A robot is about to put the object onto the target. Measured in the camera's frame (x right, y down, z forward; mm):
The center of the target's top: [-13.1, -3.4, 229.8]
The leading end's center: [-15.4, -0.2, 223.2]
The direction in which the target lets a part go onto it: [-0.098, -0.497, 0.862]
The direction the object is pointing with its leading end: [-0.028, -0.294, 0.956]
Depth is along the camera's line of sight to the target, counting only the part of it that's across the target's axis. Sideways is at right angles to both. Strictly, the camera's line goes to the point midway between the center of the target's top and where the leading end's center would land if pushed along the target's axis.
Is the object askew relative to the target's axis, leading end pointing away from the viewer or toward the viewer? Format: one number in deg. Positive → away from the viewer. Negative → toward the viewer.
+13.1

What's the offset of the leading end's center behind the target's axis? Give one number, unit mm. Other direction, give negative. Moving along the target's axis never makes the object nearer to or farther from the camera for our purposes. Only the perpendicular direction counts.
-1

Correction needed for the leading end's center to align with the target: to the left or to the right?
Right

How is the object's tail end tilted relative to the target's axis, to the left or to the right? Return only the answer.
Left
